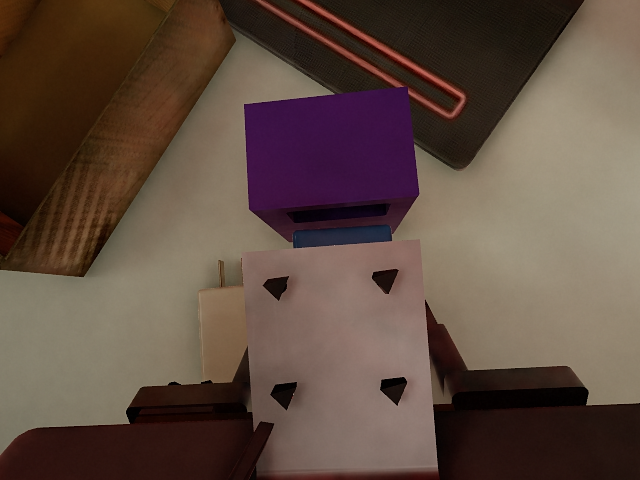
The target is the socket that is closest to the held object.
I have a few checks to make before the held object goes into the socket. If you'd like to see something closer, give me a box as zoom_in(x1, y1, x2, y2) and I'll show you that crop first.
zoom_in(240, 150, 450, 360)
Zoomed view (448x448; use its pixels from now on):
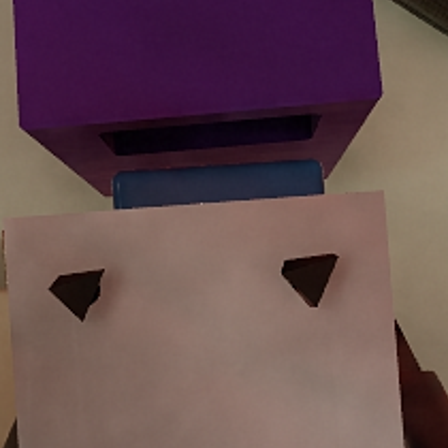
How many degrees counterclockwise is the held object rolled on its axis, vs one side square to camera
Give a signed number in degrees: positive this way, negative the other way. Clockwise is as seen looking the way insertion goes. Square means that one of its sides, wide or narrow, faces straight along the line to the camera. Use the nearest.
-6
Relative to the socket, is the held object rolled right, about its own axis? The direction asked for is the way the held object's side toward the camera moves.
yes
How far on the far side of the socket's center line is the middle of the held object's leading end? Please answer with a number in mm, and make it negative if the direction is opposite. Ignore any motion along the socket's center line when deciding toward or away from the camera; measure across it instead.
+0.2
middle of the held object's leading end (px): [211, 167]
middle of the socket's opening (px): [211, 136]
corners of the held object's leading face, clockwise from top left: [114, 164], [318, 151], [296, 170], [116, 181]
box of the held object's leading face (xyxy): [114, 151, 318, 181]
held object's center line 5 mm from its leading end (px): [214, 194]
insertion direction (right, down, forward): [-0.07, -0.99, 0.14]
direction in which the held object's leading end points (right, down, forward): [-0.07, -0.99, 0.14]
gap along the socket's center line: 5.8 mm
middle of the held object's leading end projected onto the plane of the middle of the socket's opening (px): [209, 136]
